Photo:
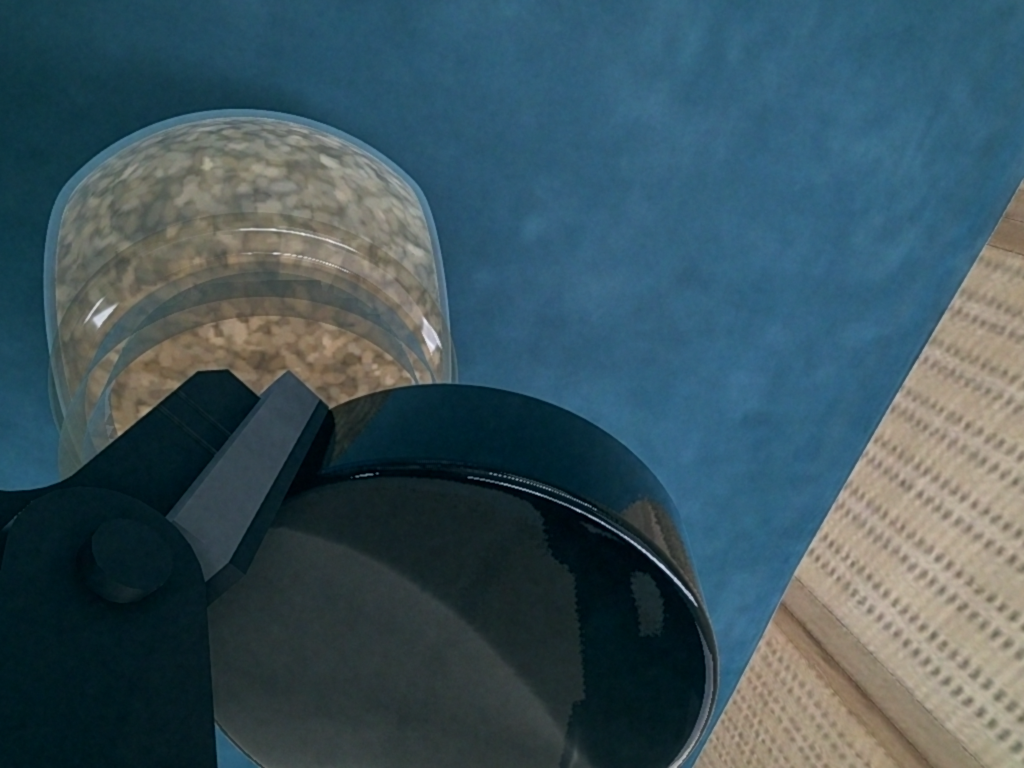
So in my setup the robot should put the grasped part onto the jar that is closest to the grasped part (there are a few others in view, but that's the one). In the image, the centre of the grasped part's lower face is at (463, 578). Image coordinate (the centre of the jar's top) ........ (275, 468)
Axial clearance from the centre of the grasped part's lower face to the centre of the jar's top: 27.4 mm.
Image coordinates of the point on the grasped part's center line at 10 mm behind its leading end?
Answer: (453, 632)
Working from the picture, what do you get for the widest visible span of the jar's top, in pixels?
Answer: 398 px
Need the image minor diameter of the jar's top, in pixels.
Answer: 305 px
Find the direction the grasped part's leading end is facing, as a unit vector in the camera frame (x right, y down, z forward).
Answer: [0.07, -0.46, 0.89]
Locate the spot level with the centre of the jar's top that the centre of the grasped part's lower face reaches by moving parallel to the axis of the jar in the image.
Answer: (426, 470)
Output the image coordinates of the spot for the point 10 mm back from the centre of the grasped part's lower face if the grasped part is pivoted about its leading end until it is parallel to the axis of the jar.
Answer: (482, 631)
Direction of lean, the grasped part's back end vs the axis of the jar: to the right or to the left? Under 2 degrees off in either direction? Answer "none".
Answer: left
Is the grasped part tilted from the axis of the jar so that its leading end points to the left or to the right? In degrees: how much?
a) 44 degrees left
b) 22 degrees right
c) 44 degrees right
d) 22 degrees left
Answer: b
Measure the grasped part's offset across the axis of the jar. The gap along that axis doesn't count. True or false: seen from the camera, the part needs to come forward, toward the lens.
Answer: True
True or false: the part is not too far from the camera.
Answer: False
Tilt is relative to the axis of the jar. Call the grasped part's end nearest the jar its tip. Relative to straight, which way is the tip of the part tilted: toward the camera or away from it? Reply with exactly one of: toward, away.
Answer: away
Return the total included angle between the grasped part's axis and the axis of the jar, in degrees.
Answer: 22 degrees
